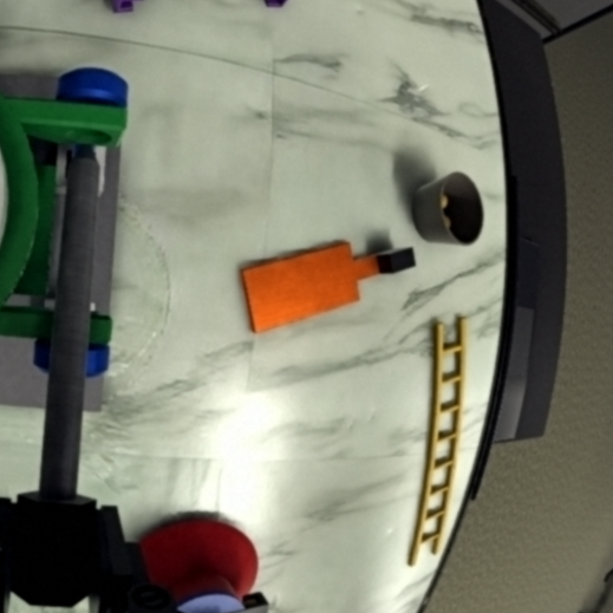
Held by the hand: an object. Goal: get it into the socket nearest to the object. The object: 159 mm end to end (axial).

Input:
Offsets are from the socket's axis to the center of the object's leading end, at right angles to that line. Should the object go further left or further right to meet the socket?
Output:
right
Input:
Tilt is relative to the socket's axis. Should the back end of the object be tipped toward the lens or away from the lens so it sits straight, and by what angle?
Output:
Away from the lens, 17°
